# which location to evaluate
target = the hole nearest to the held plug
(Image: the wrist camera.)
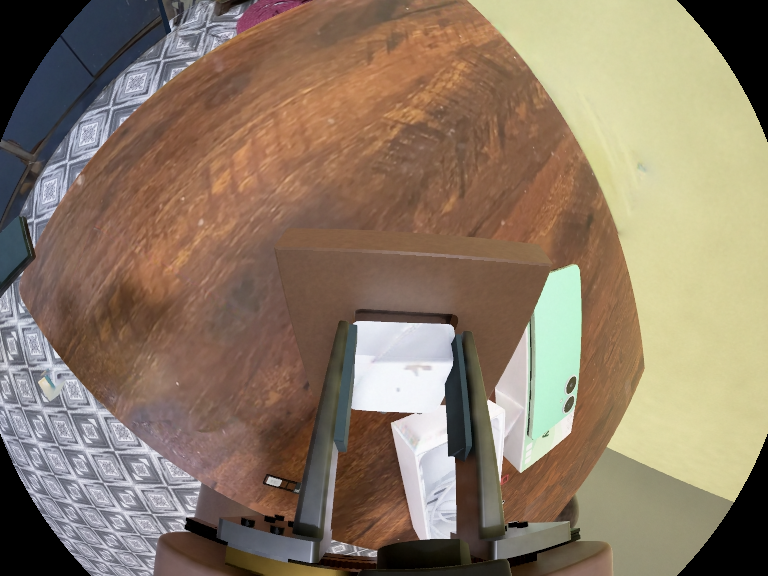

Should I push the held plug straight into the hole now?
Yes. It's lined up and straight, so slide it straight in.

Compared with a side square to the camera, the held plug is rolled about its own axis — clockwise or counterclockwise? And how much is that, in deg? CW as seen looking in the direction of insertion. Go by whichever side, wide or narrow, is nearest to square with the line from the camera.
clockwise, 1°
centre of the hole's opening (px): [399, 346]
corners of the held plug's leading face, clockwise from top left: [347, 317], [452, 321], [439, 377], [354, 374]
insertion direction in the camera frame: [0.07, -0.60, 0.80]
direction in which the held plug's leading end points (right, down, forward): [0.06, -0.61, 0.79]
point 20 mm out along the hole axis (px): [398, 381]
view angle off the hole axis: 49°
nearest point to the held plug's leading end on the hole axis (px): [399, 351]
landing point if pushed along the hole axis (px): [398, 347]
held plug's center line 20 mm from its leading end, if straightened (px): [396, 387]
